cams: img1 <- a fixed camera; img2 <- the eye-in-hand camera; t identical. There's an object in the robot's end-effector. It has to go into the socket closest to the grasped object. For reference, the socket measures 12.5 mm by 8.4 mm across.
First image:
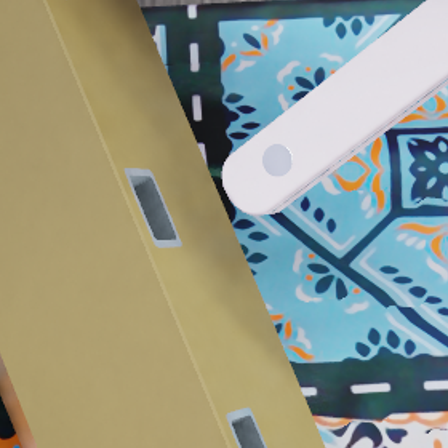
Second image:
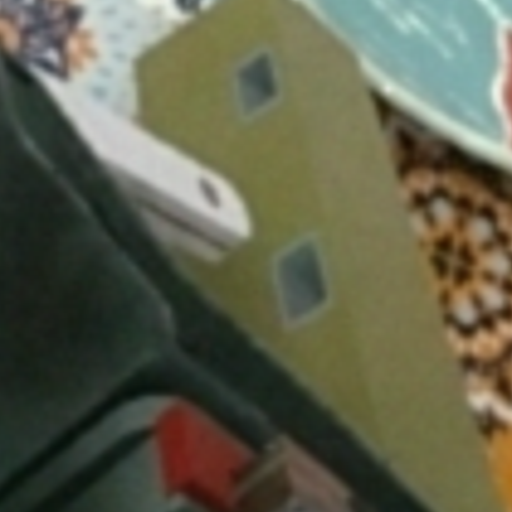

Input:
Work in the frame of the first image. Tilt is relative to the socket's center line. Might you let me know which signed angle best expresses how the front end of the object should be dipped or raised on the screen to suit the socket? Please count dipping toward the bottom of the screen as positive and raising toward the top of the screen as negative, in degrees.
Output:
-9°

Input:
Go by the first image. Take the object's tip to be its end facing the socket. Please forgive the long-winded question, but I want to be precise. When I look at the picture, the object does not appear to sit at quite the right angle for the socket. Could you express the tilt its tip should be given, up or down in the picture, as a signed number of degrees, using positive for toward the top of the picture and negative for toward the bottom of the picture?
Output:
+9°

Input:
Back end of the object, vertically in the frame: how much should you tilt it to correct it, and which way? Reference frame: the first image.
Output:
9°, down

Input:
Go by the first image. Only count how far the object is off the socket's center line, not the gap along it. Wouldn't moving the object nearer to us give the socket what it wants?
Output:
Yes

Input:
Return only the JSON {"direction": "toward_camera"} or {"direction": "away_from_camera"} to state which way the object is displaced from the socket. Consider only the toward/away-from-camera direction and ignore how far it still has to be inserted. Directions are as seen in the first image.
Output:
{"direction": "away_from_camera"}

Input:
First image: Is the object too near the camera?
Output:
No

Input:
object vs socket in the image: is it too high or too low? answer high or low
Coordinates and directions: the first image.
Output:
low
